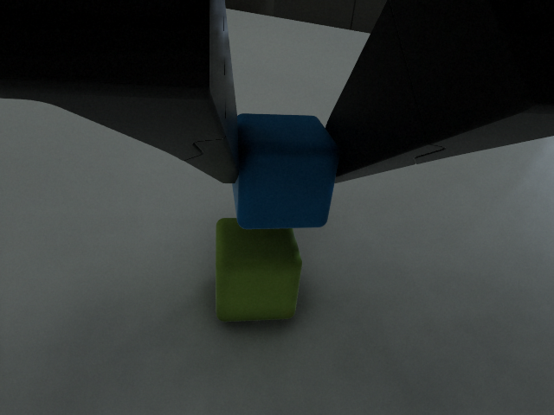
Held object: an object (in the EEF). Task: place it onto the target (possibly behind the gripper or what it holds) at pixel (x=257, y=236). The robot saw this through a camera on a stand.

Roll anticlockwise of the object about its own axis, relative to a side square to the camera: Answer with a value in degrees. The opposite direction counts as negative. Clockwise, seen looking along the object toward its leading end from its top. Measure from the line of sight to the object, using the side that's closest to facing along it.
12
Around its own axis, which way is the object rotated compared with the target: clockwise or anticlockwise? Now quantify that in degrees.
Anticlockwise, 2°
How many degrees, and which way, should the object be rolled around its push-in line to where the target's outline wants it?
2° clockwise.
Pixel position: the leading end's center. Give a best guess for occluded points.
(276, 207)
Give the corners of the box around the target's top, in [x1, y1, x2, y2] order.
[217, 215, 302, 262]
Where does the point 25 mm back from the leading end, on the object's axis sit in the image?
(284, 132)
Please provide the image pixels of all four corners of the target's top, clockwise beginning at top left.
(217, 215), (289, 215), (302, 260), (217, 262)
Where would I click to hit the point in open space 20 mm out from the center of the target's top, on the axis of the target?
(260, 182)
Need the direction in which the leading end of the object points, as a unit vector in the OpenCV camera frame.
[-0.09, 0.84, 0.53]
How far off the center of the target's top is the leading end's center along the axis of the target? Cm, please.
1.12 cm
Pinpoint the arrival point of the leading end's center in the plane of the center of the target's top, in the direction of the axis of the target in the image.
(274, 236)
